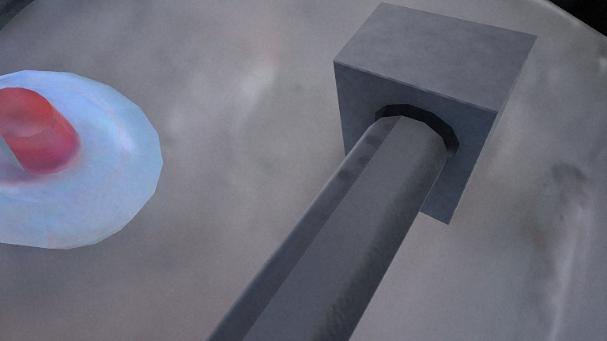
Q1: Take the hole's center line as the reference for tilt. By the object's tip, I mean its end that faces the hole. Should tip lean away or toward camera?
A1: toward
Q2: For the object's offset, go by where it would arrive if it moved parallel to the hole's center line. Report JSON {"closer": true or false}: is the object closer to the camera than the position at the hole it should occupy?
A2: {"closer": false}
